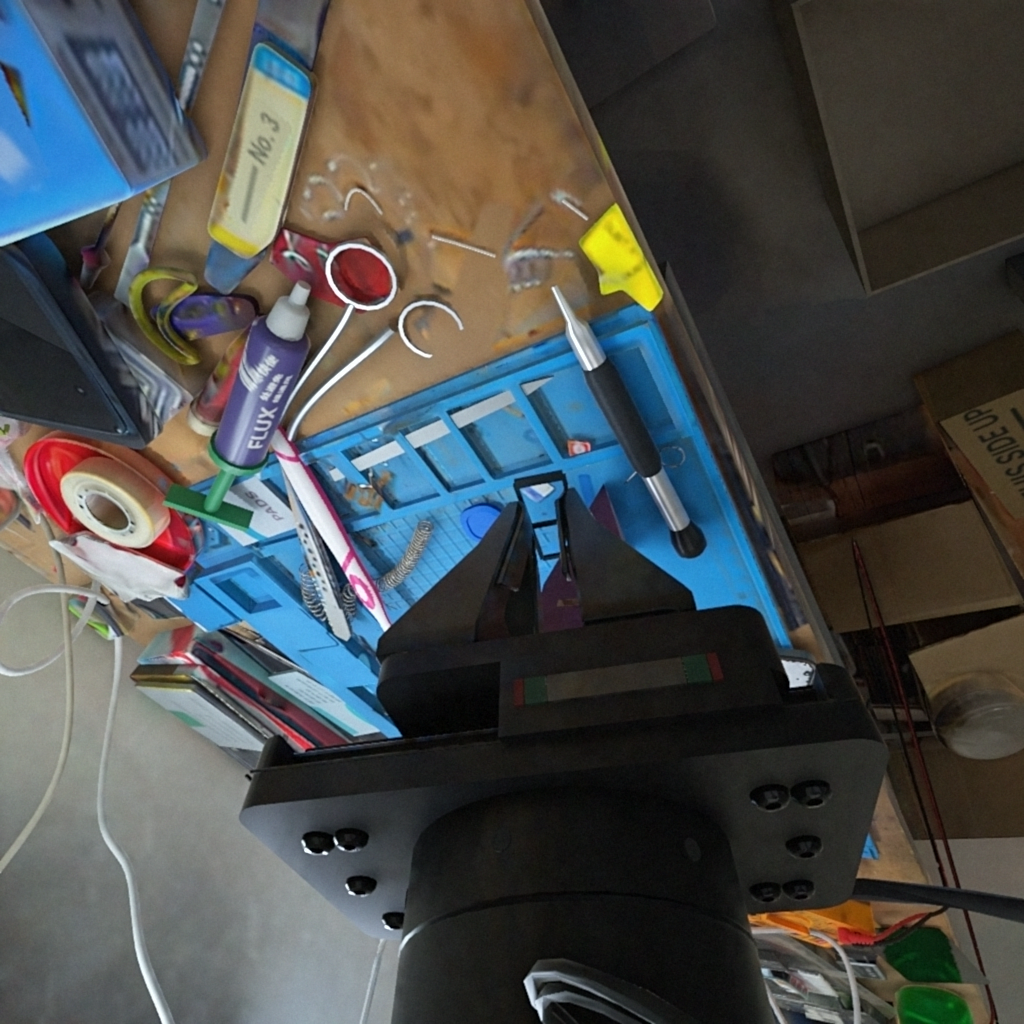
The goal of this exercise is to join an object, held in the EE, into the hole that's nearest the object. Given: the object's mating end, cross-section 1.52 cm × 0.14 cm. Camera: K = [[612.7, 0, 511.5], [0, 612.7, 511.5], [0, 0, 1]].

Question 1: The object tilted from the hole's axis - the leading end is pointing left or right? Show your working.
Leading end at (561, 556)
30 mm back along its center line: (540, 483)
If it were straight, that would be at (528, 487)
The difference has a component of 12.7 px right
At about 3.4 px/mm, that's 12.7 / 3.4 = 3.7 mm
Its back end leans asin(3.7 / 30) = 7° that way, so its leading end points left
Answer: left
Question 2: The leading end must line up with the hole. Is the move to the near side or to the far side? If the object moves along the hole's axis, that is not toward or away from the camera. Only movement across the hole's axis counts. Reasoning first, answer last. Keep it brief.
Leading end at (561, 556), hole at (582, 601)
Gap along the axis ≈ 27.5 mm
Pushed straight in, it lands at (587, 609)
Its miss has a component of 9.5 px to the near side
Scale that way ≈ 2.1 px/mm
Offset = 9.5 / 2.1 = 4.5 mm
Answer: far side
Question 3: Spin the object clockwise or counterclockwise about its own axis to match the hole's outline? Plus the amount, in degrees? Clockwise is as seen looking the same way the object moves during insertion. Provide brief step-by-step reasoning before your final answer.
Across its leading end, its midline runs from (540, 560) to (583, 552)
Matched to the hole, that would run from (541, 556) to (583, 556)
So it's rolled about 12° counterclockwise
Answer: 12° clockwise
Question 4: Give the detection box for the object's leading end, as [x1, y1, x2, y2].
[540, 551, 583, 561]
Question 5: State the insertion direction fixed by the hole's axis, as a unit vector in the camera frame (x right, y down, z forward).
[0.37, 0.72, 0.58]
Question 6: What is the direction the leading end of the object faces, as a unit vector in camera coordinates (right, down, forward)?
[0.25, 0.76, 0.59]
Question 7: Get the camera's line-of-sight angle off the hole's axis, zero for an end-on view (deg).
44
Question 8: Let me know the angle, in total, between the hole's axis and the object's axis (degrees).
7
